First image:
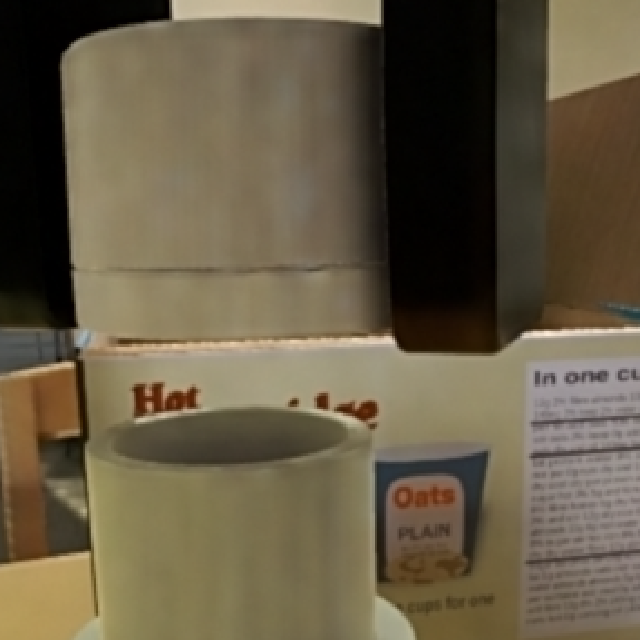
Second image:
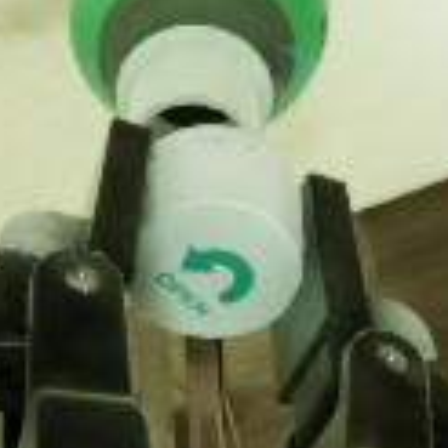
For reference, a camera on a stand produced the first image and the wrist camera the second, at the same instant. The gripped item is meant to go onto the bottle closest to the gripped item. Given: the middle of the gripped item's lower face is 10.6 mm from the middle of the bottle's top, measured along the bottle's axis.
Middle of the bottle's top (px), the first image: [231, 433]
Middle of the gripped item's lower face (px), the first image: [268, 316]
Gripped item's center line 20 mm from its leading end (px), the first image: [256, 64]
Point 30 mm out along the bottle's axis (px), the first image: [214, 77]
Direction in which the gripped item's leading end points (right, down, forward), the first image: [0.02, 0.98, 0.22]
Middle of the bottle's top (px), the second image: [191, 153]
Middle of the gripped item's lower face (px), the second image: [212, 197]
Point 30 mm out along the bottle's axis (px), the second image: [187, 260]
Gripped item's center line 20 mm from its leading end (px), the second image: [211, 273]
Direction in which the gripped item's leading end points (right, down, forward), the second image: [-0.04, -0.57, 0.82]
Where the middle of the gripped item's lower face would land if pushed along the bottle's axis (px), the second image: [213, 163]
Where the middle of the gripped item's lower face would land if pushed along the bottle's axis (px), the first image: [273, 438]
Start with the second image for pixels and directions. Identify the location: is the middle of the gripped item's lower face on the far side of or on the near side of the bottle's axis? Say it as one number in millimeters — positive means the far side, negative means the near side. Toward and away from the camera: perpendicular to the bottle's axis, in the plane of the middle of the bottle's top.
2
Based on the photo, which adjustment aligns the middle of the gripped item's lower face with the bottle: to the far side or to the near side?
Near side
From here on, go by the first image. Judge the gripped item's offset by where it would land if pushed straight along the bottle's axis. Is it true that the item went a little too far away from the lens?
No
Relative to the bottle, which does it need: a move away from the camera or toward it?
away
